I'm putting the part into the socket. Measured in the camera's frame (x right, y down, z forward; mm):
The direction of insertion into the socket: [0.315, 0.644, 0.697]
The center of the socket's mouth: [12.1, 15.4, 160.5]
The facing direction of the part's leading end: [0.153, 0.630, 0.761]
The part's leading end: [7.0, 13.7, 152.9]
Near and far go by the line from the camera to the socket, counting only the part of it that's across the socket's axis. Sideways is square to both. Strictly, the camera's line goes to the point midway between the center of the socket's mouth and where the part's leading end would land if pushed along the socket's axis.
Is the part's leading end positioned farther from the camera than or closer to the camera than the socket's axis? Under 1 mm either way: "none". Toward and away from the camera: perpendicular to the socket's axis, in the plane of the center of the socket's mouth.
Closer

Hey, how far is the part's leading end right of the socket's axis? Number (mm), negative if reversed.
-3.8

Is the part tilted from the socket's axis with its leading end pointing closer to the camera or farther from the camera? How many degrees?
6 deg farther

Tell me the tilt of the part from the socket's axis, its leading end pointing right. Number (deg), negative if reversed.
-8
